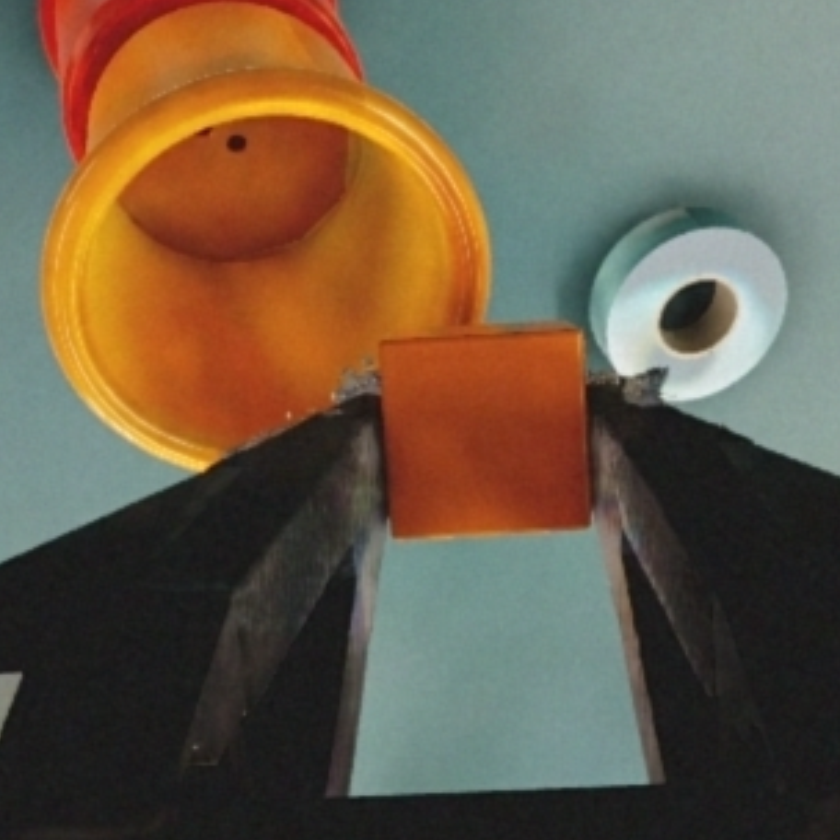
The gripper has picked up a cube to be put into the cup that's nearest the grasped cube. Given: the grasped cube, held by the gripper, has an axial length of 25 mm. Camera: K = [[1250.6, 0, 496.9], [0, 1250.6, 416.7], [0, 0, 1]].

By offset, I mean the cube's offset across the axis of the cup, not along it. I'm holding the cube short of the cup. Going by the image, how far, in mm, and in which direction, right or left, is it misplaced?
19.9 mm, right
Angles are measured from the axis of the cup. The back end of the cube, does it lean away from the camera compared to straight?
No
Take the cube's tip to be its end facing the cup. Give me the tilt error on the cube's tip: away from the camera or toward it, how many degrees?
Away from the camera, 29°
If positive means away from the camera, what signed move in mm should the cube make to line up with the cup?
-24.3 mm
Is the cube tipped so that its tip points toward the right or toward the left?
Its tip points toward the right.
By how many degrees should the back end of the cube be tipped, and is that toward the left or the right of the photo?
6°, toward the right.
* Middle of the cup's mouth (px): [279, 297]
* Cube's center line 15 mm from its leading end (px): [485, 425]
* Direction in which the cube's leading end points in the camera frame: [-0.01, -0.12, 0.99]
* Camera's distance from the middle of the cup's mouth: 16.9 cm
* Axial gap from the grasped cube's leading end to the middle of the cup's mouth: 8.0 mm
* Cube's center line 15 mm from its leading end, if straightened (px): [515, 471]
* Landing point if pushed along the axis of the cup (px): [470, 383]
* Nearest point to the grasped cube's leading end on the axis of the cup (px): [288, 326]
